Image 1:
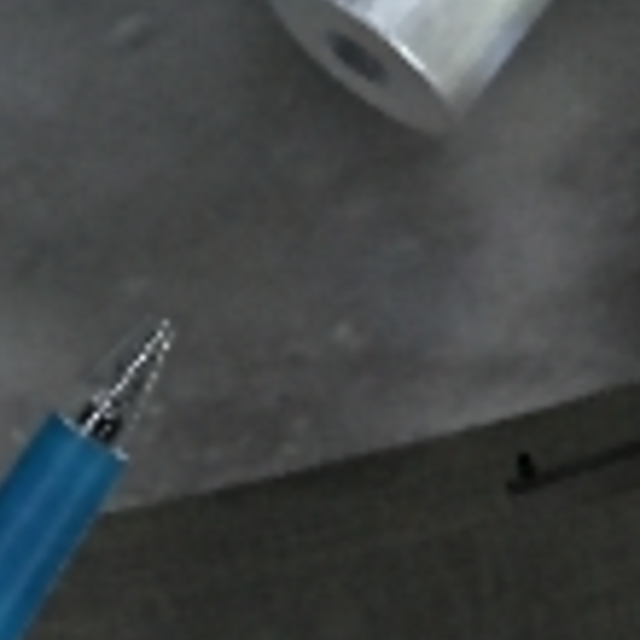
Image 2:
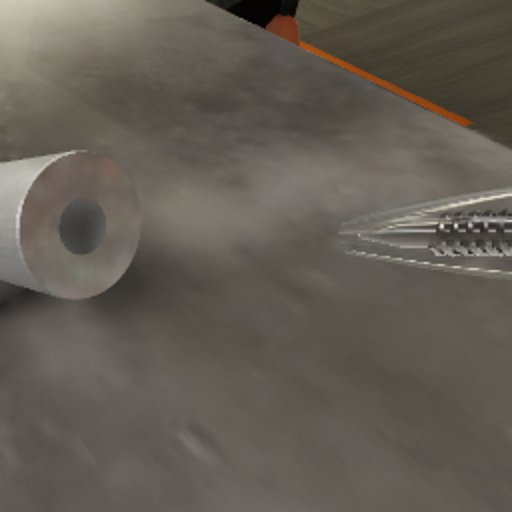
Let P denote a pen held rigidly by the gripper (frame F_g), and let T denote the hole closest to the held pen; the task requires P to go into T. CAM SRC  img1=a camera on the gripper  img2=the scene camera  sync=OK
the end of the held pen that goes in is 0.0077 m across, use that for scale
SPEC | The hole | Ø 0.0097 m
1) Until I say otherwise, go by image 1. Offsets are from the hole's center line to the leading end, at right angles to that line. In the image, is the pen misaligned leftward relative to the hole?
No

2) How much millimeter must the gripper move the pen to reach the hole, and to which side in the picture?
2 mm to the left

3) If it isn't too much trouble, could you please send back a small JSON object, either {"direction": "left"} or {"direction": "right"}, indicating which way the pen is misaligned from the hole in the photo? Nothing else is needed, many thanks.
{"direction": "right"}

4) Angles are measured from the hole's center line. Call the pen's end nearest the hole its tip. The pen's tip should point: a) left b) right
b

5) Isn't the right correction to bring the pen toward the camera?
Yes

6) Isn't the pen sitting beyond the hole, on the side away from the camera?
Yes
